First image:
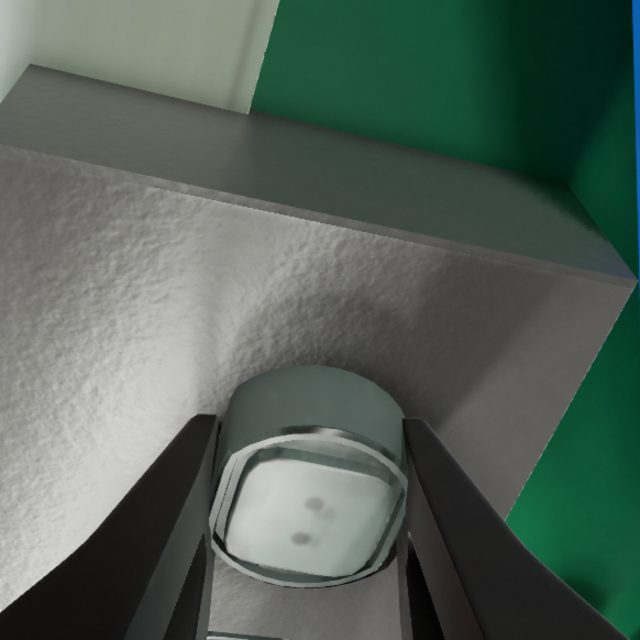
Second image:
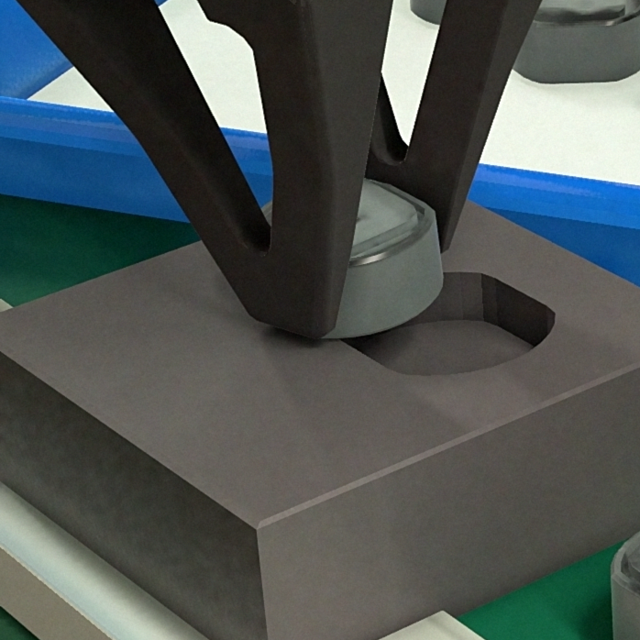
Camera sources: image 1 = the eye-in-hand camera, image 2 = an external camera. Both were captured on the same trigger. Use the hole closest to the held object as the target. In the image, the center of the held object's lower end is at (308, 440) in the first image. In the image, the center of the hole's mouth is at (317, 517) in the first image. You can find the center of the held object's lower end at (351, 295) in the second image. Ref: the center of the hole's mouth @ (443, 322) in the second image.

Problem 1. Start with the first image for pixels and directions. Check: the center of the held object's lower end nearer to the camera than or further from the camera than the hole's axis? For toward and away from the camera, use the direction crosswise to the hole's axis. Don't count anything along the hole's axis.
Nearer
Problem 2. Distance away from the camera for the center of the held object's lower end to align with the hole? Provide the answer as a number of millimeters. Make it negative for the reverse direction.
16.3
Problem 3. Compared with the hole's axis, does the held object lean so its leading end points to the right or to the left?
Right
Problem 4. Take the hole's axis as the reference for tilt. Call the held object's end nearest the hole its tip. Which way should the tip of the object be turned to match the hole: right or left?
Left
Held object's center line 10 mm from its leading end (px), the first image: (307, 497)
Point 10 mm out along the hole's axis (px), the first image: (322, 576)
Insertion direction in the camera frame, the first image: [-0.08, -0.49, 0.87]
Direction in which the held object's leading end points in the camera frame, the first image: [-0.01, -0.48, 0.88]
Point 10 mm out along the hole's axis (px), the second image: (438, 261)
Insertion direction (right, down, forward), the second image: [0.04, 0.88, 0.47]
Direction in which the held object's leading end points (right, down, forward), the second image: [0.09, 0.86, 0.50]
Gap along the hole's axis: 0.7 mm
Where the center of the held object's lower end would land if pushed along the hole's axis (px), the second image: (351, 299)
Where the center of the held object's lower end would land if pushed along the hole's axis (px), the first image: (307, 436)
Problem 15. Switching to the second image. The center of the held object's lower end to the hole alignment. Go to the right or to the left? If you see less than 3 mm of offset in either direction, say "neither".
Right
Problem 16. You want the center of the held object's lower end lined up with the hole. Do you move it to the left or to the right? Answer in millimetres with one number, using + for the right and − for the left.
13.3
